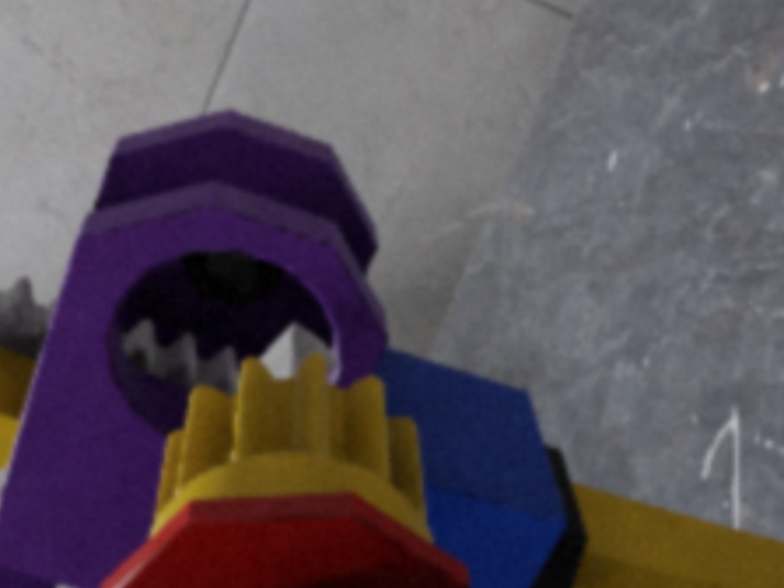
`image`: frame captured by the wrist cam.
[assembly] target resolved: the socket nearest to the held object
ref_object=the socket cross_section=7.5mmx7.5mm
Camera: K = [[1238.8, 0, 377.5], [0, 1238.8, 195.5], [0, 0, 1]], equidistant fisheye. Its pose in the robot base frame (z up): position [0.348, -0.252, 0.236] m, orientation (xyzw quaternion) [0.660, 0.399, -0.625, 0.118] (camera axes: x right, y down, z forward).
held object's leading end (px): [297, 343]
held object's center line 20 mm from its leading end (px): [294, 441]
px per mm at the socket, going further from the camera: 6.1
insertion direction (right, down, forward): [-0.06, -0.39, 0.92]
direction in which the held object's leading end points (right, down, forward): [-0.04, -0.43, 0.90]
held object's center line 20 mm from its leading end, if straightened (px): [297, 434]
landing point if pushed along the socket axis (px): [297, 232]
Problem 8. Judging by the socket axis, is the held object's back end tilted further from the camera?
yes
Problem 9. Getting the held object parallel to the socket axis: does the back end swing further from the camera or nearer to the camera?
nearer
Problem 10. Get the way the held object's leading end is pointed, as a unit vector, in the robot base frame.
[-0.95, -0.32, 0.01]
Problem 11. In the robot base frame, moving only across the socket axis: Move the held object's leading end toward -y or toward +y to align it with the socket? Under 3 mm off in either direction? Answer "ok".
-y
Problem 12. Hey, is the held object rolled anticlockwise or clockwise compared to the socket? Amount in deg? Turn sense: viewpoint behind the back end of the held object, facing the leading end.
19 degrees clockwise
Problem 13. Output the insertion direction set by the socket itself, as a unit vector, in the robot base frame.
[-0.93, -0.37, 0.01]
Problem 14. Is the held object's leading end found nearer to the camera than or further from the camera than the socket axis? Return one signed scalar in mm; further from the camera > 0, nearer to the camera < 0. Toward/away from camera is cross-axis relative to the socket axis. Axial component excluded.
-4.8
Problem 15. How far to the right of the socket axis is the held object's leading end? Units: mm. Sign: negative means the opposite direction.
9.0
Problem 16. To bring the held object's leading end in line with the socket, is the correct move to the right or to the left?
left
